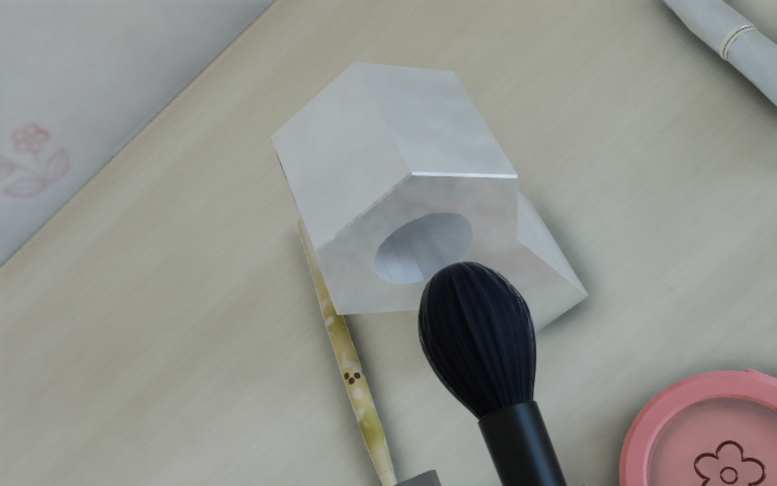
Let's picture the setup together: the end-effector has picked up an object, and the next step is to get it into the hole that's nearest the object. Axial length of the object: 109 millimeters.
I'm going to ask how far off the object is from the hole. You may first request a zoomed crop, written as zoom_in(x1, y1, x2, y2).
zoom_in(220, 16, 690, 486)
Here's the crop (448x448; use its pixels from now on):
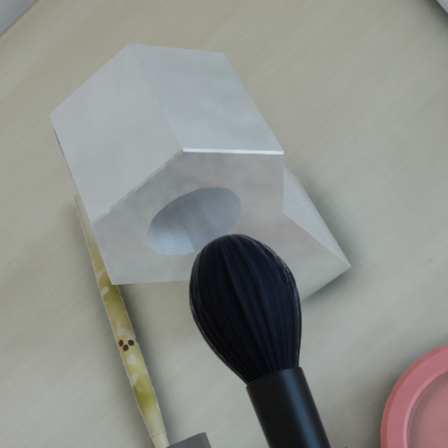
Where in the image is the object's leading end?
(220, 240)
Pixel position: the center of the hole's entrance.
(194, 222)
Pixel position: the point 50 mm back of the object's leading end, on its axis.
(291, 425)
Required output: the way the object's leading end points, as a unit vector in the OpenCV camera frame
[-0.31, -0.86, 0.40]
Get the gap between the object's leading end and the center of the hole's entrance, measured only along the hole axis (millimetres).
12.0 mm
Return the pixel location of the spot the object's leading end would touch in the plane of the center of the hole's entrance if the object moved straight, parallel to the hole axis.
(203, 206)
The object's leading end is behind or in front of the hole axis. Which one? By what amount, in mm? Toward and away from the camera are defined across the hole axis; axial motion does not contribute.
In front, 5.2 mm
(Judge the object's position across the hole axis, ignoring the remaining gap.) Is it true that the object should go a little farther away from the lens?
Yes
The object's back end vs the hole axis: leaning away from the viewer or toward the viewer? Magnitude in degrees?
Away, 11°
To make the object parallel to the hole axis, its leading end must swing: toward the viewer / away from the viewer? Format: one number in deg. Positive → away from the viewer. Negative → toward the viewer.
11
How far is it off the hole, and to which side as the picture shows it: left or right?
4.1 mm to the right
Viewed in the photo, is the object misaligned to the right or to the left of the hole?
Right
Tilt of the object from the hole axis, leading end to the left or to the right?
Right
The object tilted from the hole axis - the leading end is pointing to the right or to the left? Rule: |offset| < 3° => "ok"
Right
